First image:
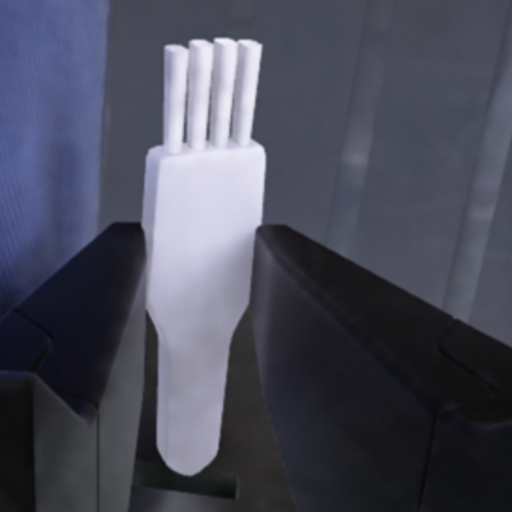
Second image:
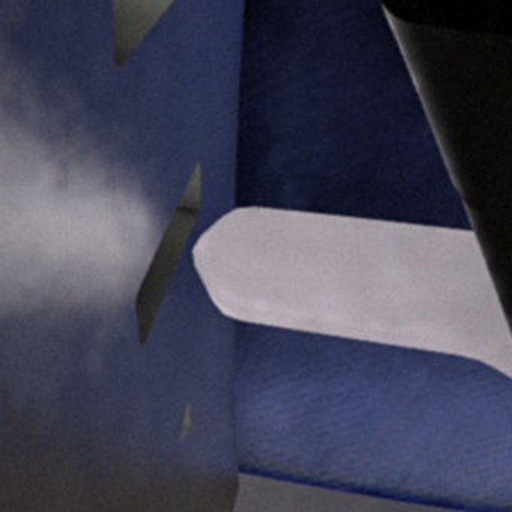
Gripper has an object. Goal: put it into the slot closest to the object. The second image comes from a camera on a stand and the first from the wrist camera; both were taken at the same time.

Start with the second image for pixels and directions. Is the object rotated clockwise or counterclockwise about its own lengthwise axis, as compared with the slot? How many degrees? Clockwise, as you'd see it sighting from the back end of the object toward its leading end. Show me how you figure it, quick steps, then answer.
Across its leading end, its midline runs from (189, 289) to (203, 226)
Matched to the slot, that would run from (187, 280) to (204, 235)
So it's rolled about 27° counterclockwise
Answer: 27 degrees counterclockwise
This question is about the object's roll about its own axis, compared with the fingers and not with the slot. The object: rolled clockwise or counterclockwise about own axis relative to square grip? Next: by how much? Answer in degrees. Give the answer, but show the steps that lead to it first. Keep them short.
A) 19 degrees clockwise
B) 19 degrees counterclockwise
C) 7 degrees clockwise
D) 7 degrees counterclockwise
Across its leading end, its midline runs from (189, 289) to (203, 226)
Square in the fingers, that would run from (187, 283) to (204, 232)
So it's rolled about 19° counterclockwise
Answer: B
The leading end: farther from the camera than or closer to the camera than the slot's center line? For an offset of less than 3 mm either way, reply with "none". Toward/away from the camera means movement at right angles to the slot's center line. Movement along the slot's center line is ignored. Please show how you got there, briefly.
The second image: leading end at (196, 257), slot at (171, 249)
The first image: leading end at (185, 467), slot at (181, 478)
Let g be the gap along the axis, d the offset away from the second image's camera, and s the offset downward in the second image
s ≈ 0.3 mm
In the second image it looks 2.0 mm out along the axis: 0.97 g + 0.25 d = 2.0
In the first image it looks 0.5 mm across the axis (right is positive): -0.71 d + 0.7 s = 0.5
Solving: g = 2.2 mm, d = -0.4 mm
Answer: none
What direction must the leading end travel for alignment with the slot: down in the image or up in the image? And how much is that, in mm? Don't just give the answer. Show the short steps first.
Leading end at (196, 257), slot at (171, 249)
Gap along the axis ≈ 2.2 mm
Pushed straight in, it lands at (169, 252)
Its miss has a component of 3.7 px down in the image
Scale that way ≈ 13.03 px/mm
Offset = 3.7 / 13.03 = 0.3 mm
Answer: 0.3 mm up
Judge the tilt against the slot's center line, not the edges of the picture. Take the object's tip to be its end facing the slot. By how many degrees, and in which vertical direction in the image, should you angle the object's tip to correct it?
2° up
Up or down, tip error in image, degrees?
Down 2°
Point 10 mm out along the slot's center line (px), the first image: (186, 421)
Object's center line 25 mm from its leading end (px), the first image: (195, 318)
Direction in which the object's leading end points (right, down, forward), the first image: [-0.01, 0.93, 0.38]
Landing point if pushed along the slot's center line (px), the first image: (184, 479)
